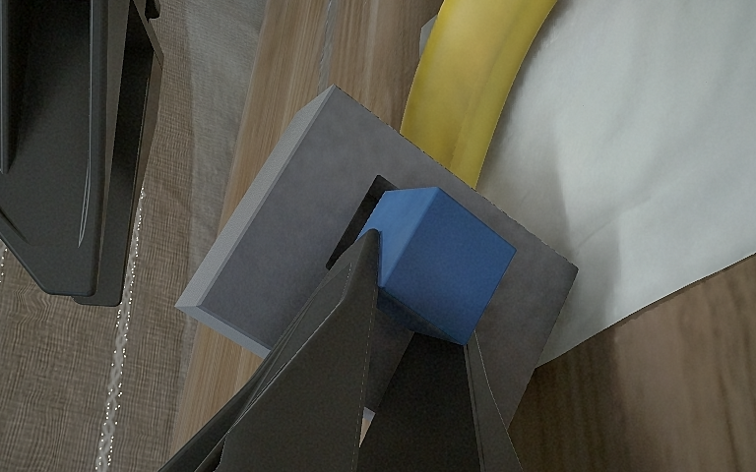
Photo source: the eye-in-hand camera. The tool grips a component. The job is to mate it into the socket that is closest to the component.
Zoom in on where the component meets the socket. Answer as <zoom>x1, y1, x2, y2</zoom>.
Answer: <zoom>220, 110, 530, 420</zoom>
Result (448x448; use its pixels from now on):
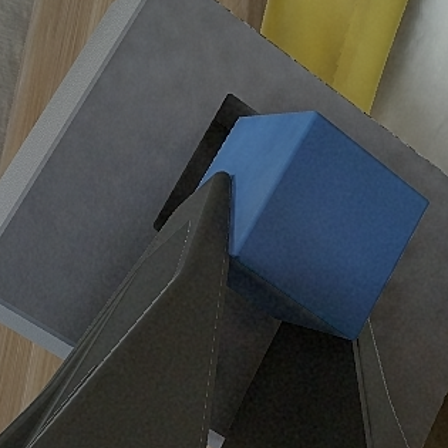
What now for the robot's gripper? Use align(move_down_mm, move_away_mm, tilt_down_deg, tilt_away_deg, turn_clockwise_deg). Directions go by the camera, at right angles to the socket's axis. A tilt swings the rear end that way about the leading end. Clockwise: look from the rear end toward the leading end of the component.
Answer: align(-3.0, 1.0, -6, -1, 0)
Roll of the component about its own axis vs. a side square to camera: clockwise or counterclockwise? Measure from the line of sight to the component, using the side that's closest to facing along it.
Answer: Clockwise
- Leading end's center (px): (257, 218)
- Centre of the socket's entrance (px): (254, 201)
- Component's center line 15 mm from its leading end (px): (301, 223)
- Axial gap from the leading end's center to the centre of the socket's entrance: 2.2 mm
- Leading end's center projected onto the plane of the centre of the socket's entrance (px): (252, 219)
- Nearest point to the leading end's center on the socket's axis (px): (260, 200)
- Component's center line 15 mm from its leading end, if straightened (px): (299, 213)
